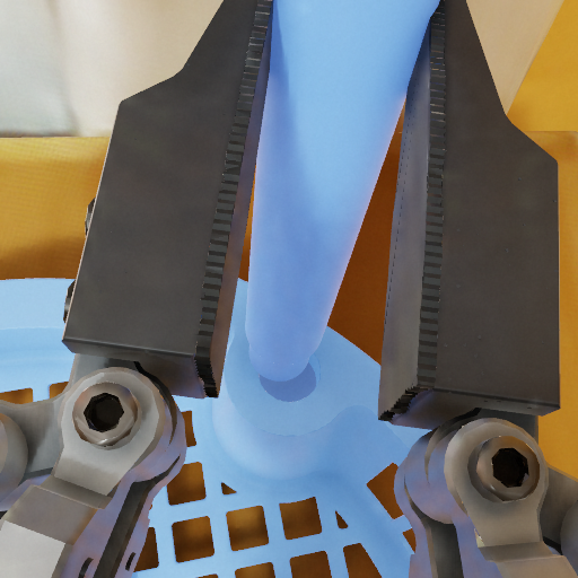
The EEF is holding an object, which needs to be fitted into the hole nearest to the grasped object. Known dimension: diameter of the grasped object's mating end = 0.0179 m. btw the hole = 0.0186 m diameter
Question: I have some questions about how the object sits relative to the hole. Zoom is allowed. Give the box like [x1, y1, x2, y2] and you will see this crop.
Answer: [140, 210, 380, 450]
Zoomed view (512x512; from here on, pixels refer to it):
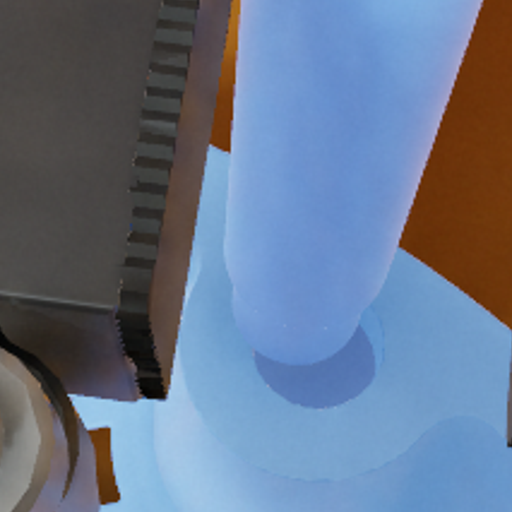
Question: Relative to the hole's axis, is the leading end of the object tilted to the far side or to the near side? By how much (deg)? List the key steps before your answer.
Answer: Leading end at (296, 305)
50 mm back along its center line: (328, 146)
If it were straight, that would be at (317, 169)
The difference has a component of 24.9 px to the far side
At about 8.48 px/mm, that's 24.9 / 8.48 = 2.9 mm
Its top leans asin(2.9 / 50) = 3° that way, so its leading end points to the near side
Answer: near side, 3°
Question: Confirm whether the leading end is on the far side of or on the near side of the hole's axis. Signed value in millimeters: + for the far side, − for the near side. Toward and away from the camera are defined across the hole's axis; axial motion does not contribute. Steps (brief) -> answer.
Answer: Leading end at (296, 305), hole at (318, 342)
Gap along the axis ≈ 3.6 mm
Pushed straight in, it lands at (294, 313)
Its miss has a component of 24.3 px to the far side
Scale that way ≈ 6.82 px/mm
Offset = 24.3 / 6.82 = 3.6 mm
Answer: 3.6
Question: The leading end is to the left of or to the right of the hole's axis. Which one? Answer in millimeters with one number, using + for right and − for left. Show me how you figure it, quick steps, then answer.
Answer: Leading end at (296, 305), hole at (318, 342)
Gap along the axis ≈ 3.6 mm
Pushed straight in, it lands at (294, 313)
Its miss has a component of 28.2 px left
Scale that way ≈ 7.06 px/mm
Offset = 28.2 / 7.06 = 4.0 mm
Answer: -4.0
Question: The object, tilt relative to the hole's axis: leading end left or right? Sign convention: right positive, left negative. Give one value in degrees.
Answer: -1
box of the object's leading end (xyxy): [232, 246, 359, 367]
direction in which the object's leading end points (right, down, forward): [-0.08, 0.43, 0.90]
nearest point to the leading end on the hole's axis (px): (319, 335)
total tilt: 3°
